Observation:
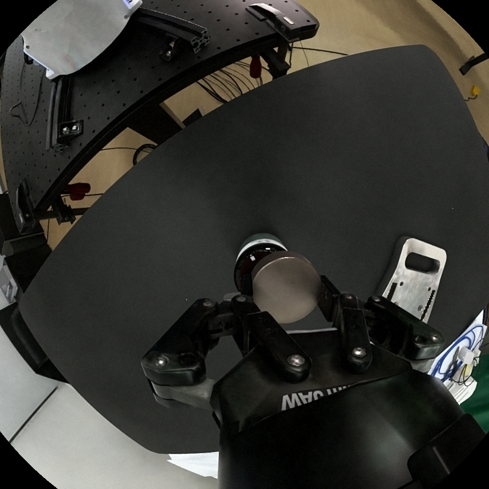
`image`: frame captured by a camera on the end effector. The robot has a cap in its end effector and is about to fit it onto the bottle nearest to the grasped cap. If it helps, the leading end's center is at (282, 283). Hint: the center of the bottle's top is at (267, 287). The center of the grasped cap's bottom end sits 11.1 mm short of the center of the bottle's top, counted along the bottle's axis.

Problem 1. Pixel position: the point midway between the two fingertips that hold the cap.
(282, 285)

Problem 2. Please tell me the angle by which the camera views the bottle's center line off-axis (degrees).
23°

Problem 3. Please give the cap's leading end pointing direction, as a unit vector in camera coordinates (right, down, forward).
[0.00, -0.23, 0.97]

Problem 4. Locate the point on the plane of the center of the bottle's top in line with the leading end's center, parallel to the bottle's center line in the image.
(281, 278)

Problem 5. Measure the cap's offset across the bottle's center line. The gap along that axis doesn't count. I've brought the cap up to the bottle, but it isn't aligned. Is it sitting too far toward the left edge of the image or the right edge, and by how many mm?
The right edge, 13.1 mm

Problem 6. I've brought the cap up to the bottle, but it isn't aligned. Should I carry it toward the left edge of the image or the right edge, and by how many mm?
The left edge, 13.1 mm

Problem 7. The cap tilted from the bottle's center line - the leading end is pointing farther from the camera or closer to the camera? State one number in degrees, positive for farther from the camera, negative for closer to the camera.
-3

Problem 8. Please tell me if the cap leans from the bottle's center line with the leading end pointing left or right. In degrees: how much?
Left, 1°

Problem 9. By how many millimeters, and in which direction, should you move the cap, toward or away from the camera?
4.7 mm away from the camera

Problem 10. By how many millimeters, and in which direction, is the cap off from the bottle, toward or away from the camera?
4.7 mm toward the camera
